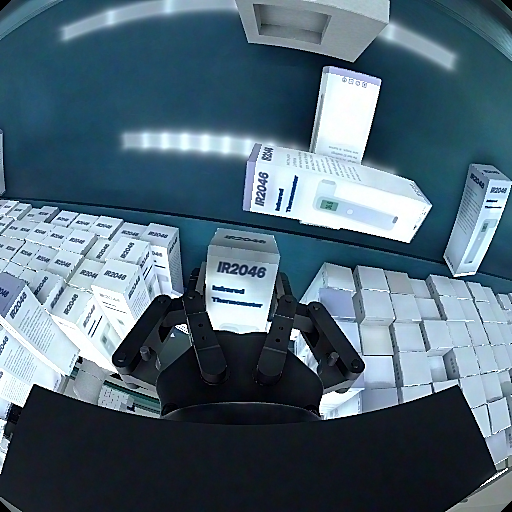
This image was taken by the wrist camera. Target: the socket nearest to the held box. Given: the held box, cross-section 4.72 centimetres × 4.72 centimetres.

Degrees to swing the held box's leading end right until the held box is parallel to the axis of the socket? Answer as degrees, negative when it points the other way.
1

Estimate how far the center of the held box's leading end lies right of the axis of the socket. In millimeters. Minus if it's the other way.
-5.7

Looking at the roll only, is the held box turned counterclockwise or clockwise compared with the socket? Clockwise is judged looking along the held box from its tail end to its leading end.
Clockwise

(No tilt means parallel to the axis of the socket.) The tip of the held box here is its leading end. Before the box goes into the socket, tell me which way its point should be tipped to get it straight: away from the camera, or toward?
Toward

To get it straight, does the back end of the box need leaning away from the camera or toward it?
Away from the camera
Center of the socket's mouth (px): [290, 24]
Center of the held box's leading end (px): [245, 239]
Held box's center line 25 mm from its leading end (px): [240, 270]
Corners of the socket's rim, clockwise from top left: [252, 3], [332, 15], [320, 44], [258, 34]
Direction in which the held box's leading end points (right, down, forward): [0.15, -0.93, -0.34]
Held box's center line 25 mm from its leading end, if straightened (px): [240, 269]
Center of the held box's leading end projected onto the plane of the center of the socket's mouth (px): [282, 23]
